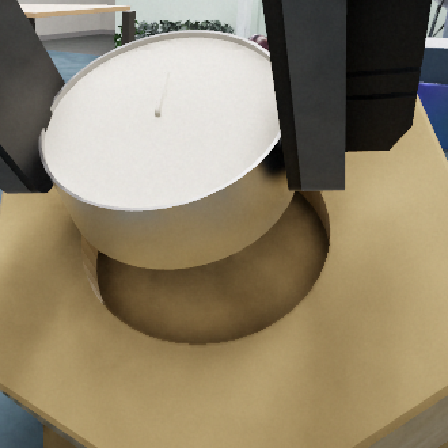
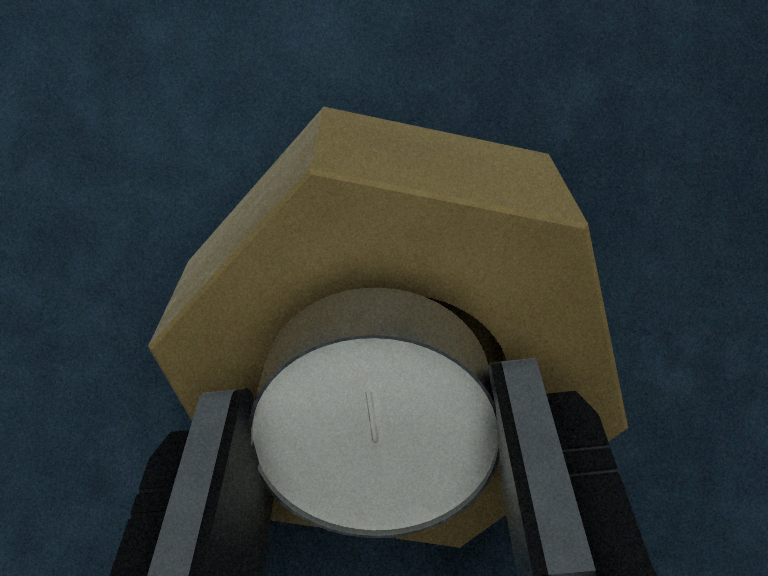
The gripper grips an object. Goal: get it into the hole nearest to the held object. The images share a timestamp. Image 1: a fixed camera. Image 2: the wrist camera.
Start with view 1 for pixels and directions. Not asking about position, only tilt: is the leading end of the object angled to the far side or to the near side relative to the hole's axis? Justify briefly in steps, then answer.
Leading end at [176, 173]
10 mm back along its center line: [162, 132]
If it were straight, that would be at [162, 135]
The difference has a component of 3.0 px to the far side
At about 4.71 px/mm, that's 3.0 / 4.71 = 0.6 mm
Its rear end leans asin(0.6 / 10) = 3° that way, so its leading end points to the near side
Final answer: Near side
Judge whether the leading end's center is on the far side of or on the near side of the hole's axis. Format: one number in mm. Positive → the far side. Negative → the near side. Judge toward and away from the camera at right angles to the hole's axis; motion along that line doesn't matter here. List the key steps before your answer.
View 1: leading end at [176, 173], hole at [195, 226]
View 2: leading end at [376, 387], hole at [397, 390]
Let g be the gap along the axis, d the offset away from view 1's camera, and s the offset to the right in view 1
s ≈ -0.2 mm
In view 1 it looks 9.4 mm out along the axis: 0.55 g + 0.84 d = 9.4
In view 2 it looks -0.7 mm out along the axis: 0.62 g - 0.69 d - 0.36 s = -0.7
Solving: g = 6.5 mm, d = 6.9 mm
Final answer: +6.9
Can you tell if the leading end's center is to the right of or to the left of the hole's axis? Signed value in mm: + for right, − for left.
-0.2
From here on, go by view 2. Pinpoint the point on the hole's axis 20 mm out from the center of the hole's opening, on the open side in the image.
[399, 471]
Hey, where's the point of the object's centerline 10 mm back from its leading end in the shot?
[375, 423]
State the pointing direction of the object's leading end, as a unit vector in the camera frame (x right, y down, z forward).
[0.01, -0.45, 0.89]
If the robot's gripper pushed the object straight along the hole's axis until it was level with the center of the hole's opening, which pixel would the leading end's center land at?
[376, 363]
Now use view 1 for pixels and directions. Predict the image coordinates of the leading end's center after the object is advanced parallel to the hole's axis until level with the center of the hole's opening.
[183, 194]
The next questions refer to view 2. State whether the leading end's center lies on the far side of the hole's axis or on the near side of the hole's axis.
Near side
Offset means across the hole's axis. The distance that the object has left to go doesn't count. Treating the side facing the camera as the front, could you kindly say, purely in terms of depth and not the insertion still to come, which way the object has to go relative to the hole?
Toward the back
